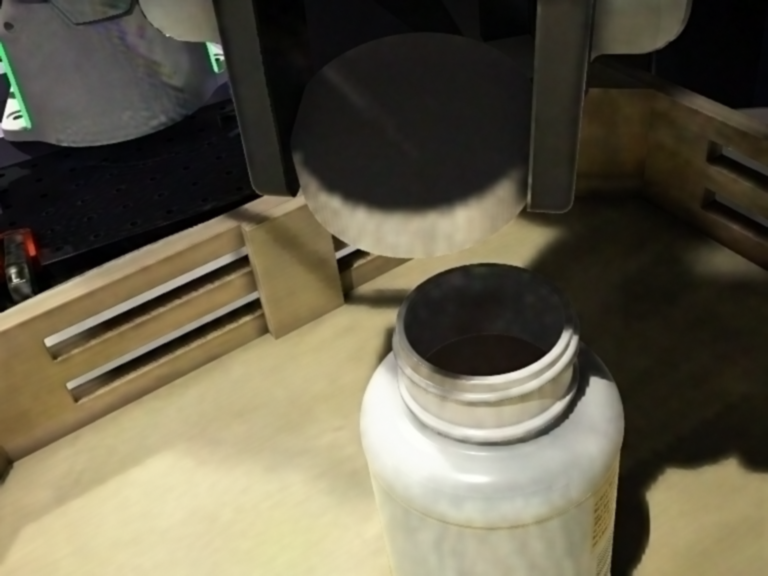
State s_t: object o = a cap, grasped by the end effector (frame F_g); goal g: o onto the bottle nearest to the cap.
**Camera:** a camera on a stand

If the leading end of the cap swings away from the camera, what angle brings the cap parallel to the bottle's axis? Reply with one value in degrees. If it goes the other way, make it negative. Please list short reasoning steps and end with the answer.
If it were straight, the cap would be seen about 58° from end-on
It's seen about 42° from end-on
Its top leans 58 - 42 = 16° toward the camera, so its leading end points away from the camera
Final answer: -16
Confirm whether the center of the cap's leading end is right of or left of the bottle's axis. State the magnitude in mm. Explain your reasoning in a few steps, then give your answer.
Leading end at [418, 161], bottle at [483, 317]
Gap along the axis ≈ 38.3 mm
Pushed straight on, it lands at [436, 326]
Its miss has a component of 47.7 px left
Scale that way ≈ 5.08 px/mm
Offset = 47.7 / 5.08 = 9.4 mm
Final answer: Left, 9.4 mm
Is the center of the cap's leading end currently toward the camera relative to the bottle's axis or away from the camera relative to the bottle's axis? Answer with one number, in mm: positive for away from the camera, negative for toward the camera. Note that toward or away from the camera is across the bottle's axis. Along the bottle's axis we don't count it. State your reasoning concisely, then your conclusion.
Leading end at [418, 161], bottle at [483, 317]
Gap along the axis ≈ 38.3 mm
Pushed straight on, it lands at [436, 326]
Its miss has a component of 4.9 px toward the camera
Scale that way ≈ 3.44 px/mm
Offset = 4.9 / 3.44 = 1.4 mm
Final answer: -1.4
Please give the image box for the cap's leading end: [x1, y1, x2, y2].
[300, 78, 539, 258]
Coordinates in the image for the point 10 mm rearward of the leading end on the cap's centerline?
[413, 119]
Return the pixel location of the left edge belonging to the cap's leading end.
[300, 172]
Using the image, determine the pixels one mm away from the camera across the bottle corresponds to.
3.4
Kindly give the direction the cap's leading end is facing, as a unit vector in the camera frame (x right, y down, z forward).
[0.11, 0.56, 0.82]
